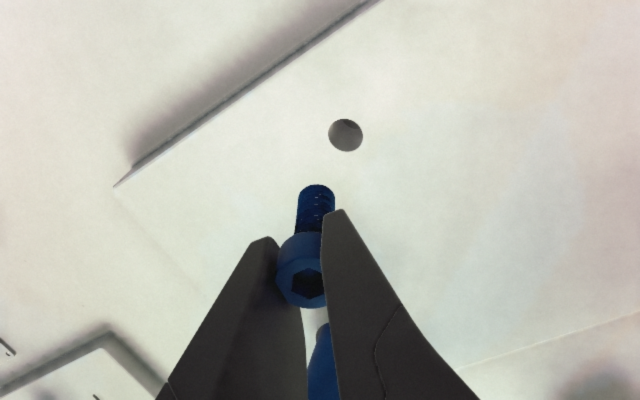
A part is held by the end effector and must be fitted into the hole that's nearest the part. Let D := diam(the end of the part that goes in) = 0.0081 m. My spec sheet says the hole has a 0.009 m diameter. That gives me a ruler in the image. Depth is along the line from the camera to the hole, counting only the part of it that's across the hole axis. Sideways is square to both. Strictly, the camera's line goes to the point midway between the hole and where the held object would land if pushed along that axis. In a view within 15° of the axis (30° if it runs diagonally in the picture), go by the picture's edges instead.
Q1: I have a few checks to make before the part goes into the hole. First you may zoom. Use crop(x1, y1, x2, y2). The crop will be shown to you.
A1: crop(190, 60, 420, 290)
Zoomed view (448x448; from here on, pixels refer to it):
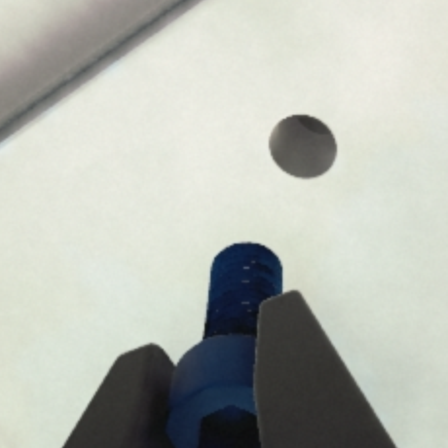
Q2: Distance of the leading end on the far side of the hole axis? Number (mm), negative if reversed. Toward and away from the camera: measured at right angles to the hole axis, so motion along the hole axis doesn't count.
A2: 1.5
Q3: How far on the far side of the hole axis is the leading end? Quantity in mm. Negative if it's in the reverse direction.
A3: 1.5
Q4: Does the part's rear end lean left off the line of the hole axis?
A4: No
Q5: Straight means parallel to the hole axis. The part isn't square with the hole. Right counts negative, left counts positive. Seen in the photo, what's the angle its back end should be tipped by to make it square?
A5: 11.5°
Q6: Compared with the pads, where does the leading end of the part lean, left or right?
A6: Right
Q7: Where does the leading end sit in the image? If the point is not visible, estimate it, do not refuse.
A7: [246, 269]
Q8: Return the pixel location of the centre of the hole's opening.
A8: [302, 147]
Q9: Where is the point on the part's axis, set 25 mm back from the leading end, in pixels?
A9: [233, 414]
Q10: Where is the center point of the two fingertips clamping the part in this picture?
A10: [223, 359]
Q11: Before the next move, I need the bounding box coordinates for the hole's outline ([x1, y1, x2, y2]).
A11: [269, 115, 335, 178]
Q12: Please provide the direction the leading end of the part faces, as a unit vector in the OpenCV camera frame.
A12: [0.05, -0.55, 0.83]
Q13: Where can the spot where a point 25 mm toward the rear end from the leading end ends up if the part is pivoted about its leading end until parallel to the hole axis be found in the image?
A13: [180, 403]
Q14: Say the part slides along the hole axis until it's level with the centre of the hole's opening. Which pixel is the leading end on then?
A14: [302, 157]
